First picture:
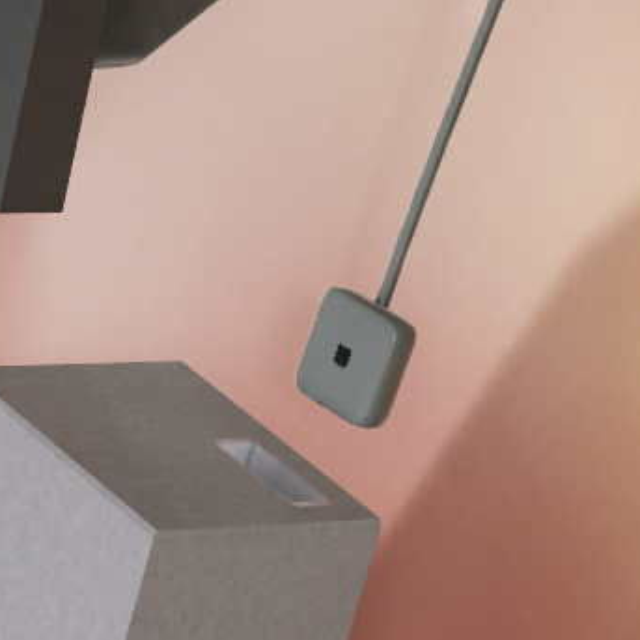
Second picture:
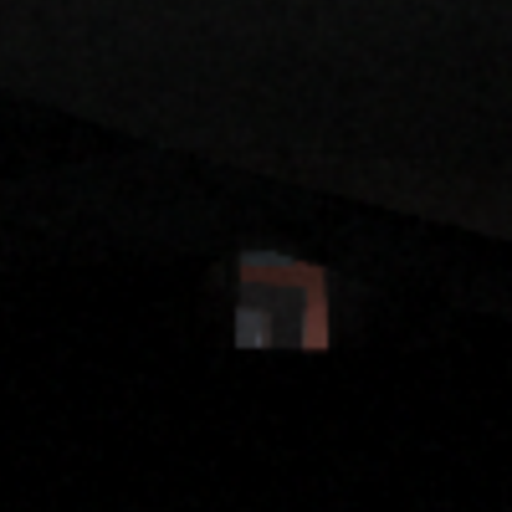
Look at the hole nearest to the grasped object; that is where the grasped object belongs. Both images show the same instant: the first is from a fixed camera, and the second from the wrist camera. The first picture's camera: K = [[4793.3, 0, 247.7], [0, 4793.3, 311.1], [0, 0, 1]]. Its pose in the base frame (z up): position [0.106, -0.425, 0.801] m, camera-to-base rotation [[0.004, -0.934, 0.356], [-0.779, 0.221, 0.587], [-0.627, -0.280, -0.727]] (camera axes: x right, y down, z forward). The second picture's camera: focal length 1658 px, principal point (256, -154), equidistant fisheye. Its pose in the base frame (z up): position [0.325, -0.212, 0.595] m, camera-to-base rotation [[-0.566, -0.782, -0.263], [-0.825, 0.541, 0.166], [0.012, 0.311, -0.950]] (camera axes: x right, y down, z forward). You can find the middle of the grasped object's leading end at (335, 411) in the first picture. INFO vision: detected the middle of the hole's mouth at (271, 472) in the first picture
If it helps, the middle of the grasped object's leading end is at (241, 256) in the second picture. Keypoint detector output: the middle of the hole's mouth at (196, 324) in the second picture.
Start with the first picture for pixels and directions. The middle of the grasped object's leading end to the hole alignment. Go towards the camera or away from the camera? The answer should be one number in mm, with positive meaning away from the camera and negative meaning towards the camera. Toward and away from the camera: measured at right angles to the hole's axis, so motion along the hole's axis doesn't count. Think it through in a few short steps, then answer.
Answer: The first picture: leading end at (335, 411), hole at (271, 472)
The second picture: leading end at (241, 256), hole at (196, 324)
Let g be the gap along the axis, d the offset away from the first picture's camera, and s the offset to the right in the first picture
s ≈ 4.1 mm
In the first picture it looks 7.1 mm out along the axis: 0.93 g + 0.38 d = 7.1
In the second picture it looks 3.3 mm across the axis (right is positive): -0.74 d + 0.67 s = 3.3
Solving: g = 7.9 mm, d = -0.7 mm
Answer: +0.7
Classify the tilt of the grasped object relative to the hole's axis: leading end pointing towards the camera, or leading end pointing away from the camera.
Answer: towards
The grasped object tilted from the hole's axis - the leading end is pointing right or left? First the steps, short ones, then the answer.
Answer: Leading end at (335, 411)
30 mm back along its center line: (447, 117)
If it were straight, that would be at (420, 118)
The difference has a component of 25.4 px right
At about 10.87 px/mm, that's 25.4 / 10.87 = 2.3 mm
Its tail end leans asin(2.3 / 30) = 4° that way, so its leading end points left
Answer: left
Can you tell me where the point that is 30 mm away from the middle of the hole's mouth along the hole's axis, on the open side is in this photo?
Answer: (355, 182)
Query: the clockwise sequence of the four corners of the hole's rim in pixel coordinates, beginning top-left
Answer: (216, 443), (254, 442), (327, 500), (290, 502)
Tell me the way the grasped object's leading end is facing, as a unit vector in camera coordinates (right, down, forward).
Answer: [-0.34, 0.91, 0.23]
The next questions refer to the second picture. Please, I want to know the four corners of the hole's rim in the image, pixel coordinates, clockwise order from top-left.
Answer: (134, 298), (263, 312), (260, 351), (129, 336)
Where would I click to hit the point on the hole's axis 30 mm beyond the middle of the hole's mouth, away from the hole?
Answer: (222, 111)
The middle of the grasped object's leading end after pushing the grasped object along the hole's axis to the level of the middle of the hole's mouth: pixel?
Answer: (233, 306)
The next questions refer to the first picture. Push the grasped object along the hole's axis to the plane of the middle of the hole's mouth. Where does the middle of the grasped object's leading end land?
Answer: (313, 486)
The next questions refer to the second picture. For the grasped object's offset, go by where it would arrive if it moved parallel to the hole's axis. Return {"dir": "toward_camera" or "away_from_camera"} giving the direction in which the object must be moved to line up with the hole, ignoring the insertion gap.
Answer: {"dir": "toward_camera"}
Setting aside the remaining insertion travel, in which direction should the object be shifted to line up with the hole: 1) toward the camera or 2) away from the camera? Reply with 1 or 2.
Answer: 1
